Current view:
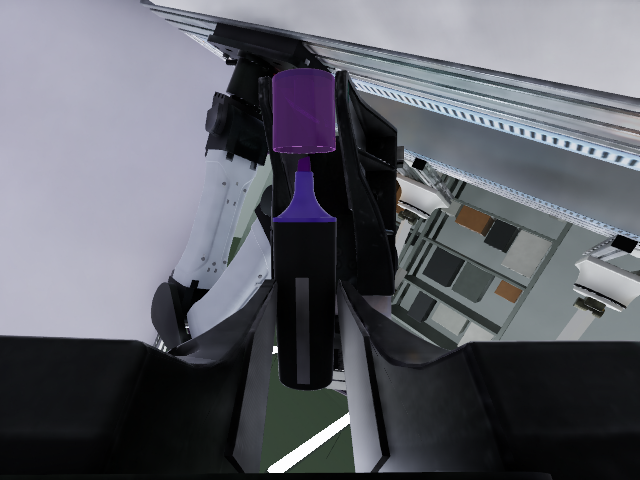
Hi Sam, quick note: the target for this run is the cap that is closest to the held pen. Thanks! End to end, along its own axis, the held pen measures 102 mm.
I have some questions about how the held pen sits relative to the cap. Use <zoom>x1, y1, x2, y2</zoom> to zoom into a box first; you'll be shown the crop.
<zoom>250, 120, 360, 230</zoom>
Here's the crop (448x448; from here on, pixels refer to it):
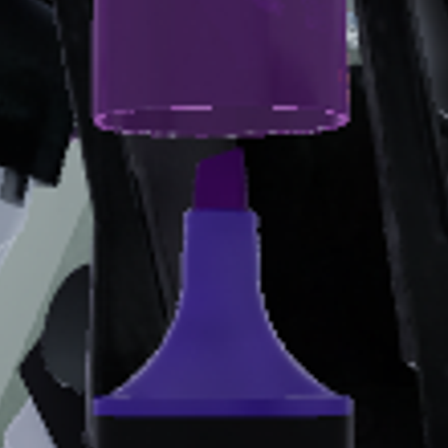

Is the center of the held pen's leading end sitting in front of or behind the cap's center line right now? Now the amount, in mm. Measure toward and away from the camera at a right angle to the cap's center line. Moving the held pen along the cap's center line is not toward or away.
Hard to tell from this view: somewhere between 7 mm in front and 3 mm behind. I'd look again from closer, or from another side.

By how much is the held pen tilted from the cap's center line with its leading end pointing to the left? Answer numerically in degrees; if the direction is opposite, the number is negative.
0

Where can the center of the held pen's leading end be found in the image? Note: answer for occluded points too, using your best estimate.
(221, 148)

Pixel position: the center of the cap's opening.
(221, 122)

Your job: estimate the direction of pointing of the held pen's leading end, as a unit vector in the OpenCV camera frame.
[0.00, -1.00, -0.09]

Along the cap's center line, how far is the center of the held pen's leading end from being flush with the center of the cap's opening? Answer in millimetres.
3 mm

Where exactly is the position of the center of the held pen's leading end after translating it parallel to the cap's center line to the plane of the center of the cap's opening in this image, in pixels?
(220, 119)

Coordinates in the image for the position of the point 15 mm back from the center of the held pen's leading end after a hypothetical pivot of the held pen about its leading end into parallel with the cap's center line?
(222, 293)

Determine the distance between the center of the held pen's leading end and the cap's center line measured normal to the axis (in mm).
2
